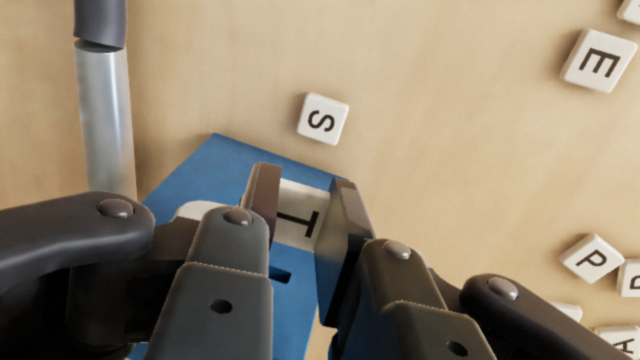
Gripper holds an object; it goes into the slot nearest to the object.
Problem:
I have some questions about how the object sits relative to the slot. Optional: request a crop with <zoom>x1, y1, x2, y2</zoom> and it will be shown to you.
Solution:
<zoom>160, 150, 340, 330</zoom>
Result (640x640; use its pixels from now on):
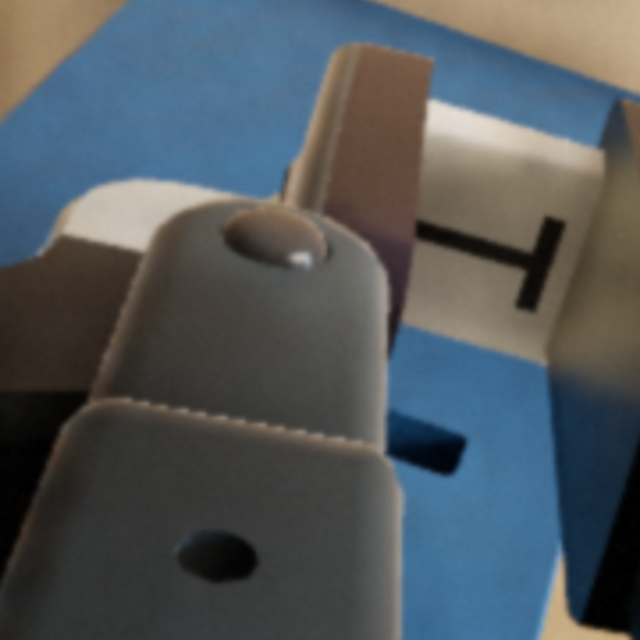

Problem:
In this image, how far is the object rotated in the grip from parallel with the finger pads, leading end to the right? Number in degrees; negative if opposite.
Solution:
0

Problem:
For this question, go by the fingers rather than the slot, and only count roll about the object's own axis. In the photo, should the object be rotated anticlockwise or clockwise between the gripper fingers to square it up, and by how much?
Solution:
It should be rotated 6° anticlockwise between the fingers.

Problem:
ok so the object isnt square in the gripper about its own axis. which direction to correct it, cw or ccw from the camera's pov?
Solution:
ccw

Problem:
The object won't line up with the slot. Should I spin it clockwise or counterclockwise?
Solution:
Spin it 5° clockwise.

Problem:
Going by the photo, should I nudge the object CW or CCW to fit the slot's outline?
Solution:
Nudge it 5° CW.

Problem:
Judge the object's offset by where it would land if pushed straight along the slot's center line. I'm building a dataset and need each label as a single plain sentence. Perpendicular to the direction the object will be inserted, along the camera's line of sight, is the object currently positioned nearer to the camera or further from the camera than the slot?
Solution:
It is positioned nearer to the camera.

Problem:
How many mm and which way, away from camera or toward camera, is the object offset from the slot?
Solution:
3.9 mm toward the camera.

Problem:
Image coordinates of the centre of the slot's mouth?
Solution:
(352, 419)

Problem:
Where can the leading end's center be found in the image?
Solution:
(454, 327)

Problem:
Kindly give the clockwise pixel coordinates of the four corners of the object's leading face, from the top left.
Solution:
(349, 280), (567, 343), (562, 375), (337, 310)

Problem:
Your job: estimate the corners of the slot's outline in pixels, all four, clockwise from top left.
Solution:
(255, 361), (468, 437), (453, 479), (232, 400)

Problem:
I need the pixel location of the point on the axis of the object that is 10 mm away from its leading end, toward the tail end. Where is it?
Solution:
(485, 230)

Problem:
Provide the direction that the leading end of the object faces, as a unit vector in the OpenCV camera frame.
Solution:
[-0.27, 0.83, 0.49]

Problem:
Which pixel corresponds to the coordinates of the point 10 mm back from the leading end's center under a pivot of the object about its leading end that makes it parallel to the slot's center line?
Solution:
(486, 230)

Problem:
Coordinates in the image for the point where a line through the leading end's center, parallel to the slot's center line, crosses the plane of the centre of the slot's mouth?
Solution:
(408, 469)
